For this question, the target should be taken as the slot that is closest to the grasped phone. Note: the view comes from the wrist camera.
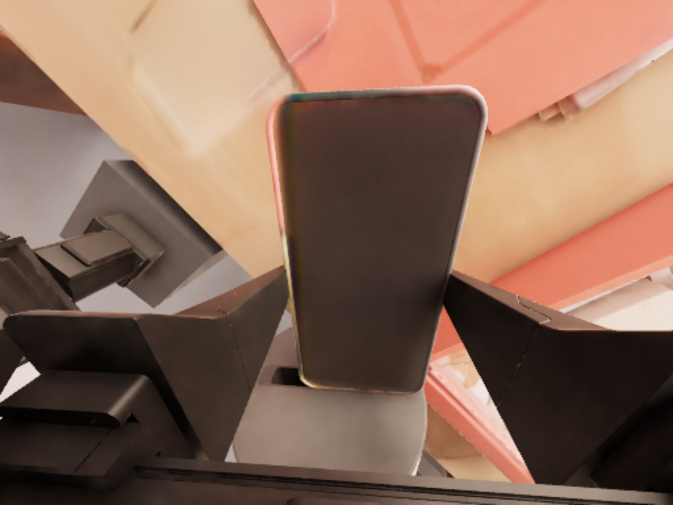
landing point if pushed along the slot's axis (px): (359, 385)
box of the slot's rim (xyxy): [269, 366, 390, 393]
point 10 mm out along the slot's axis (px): (329, 369)
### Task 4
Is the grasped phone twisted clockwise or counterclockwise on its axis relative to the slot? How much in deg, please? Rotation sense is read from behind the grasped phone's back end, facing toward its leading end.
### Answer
counterclockwise, 1°
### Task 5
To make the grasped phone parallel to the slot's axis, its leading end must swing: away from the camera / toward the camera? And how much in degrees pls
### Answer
away, 1°
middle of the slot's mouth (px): (329, 379)
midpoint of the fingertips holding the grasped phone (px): (360, 275)
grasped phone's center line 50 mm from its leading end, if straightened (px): (361, 328)
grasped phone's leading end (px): (359, 385)
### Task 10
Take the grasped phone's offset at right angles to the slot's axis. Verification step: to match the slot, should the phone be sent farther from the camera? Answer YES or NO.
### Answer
YES
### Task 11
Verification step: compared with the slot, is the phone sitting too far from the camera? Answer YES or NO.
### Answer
NO
